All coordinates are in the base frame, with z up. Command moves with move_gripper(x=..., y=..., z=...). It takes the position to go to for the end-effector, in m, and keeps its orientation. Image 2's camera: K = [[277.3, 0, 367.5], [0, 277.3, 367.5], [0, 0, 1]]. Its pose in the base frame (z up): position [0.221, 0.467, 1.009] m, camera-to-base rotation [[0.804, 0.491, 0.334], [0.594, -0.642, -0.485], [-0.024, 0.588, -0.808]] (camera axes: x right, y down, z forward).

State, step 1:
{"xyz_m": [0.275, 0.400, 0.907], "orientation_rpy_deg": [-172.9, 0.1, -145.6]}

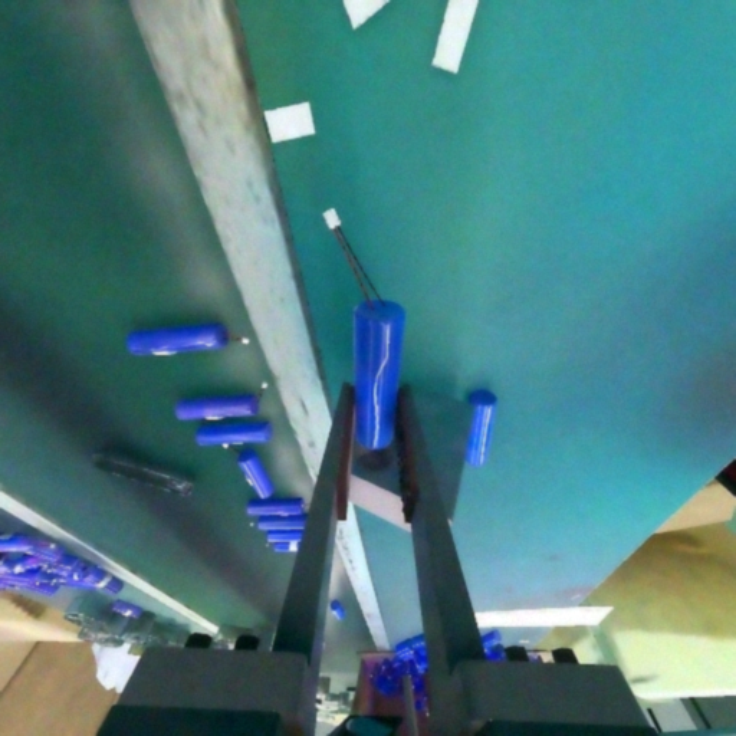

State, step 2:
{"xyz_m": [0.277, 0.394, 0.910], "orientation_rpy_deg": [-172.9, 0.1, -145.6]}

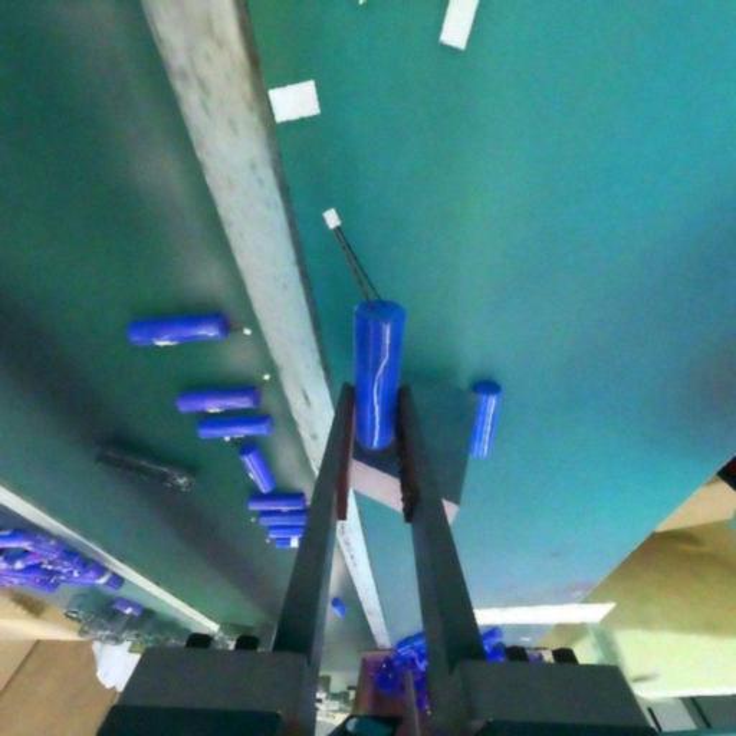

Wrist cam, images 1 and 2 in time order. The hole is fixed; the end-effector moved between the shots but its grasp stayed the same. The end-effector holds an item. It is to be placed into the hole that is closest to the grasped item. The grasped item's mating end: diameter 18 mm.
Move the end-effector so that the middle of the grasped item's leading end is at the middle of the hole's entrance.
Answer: move_gripper(x=0.281, y=0.392, z=0.910)

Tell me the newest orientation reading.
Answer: [-172.9, 0.1, -145.6]

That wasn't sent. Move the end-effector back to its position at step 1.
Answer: move_gripper(x=0.275, y=0.400, z=0.907)

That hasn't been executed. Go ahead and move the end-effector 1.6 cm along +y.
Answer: move_gripper(x=0.277, y=0.410, z=0.910)
